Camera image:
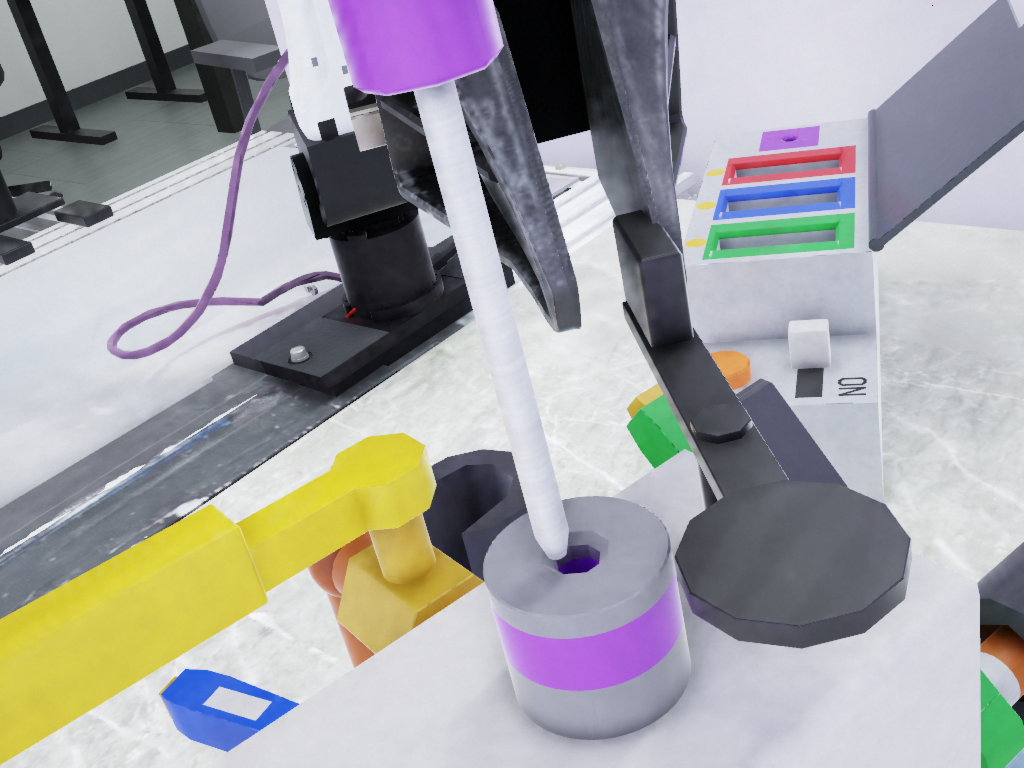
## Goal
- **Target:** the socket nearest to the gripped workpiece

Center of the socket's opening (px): (575,552)
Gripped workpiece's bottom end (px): (557,555)
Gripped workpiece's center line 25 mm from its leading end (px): (518,405)
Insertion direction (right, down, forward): [0.20, 0.85, 0.48]
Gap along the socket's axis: 2.4 mm
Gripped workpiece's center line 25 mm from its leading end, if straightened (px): (523,409)
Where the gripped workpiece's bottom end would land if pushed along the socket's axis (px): (560,568)

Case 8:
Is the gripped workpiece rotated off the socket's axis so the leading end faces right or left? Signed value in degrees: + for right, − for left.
+1

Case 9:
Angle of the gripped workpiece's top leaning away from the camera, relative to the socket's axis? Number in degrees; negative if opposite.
+4

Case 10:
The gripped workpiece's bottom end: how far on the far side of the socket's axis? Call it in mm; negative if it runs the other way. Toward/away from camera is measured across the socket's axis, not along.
-3.0

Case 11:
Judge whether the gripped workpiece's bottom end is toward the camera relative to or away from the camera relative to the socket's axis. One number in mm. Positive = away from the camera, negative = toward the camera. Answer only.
-3.0
